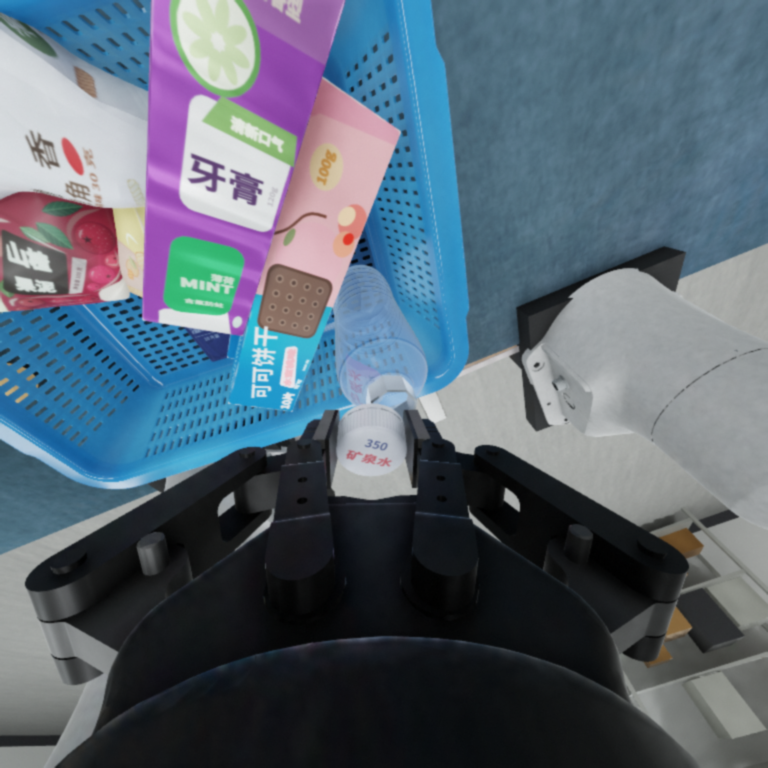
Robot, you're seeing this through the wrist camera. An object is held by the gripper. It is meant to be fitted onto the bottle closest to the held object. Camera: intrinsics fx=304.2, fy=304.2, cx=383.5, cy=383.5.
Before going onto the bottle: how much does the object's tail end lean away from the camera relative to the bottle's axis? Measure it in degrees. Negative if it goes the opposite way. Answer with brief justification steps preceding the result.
If it were straight, the object would be seen about 46° from end-on
It's seen about 43° from end-on
Its tail end leans 46 - 43 = 3° nearer to the camera, so its leading end points further from the camera
Answer: -3
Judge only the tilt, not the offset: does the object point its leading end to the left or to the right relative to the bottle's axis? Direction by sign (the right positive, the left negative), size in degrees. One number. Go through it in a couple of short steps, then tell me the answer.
Leading end at (371, 428)
10 mm back along its center line: (371, 443)
If it were straight, that would be at (374, 443)
The difference has a component of 2.4 px to the left
At about 2.11 px/mm, that's 2.4 / 2.11 = 1.1 mm
Its tail end leans asin(1.1 / 10) = 6° that way, so its leading end points to the right
Answer: 6
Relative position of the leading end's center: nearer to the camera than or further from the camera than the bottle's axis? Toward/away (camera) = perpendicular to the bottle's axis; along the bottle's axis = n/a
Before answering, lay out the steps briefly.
Leading end at (371, 428), bottle at (393, 408)
Gap along the axis ≈ 13.1 mm
Pushed straight on, it lands at (368, 411)
Its miss has a component of 3.3 px nearer to the camera
Scale that way ≈ 1.37 px/mm
Offset = 3.3 / 1.37 = 2.4 mm
Answer: Nearer
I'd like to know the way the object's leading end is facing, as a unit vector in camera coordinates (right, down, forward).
[-0.04, -0.57, 0.82]
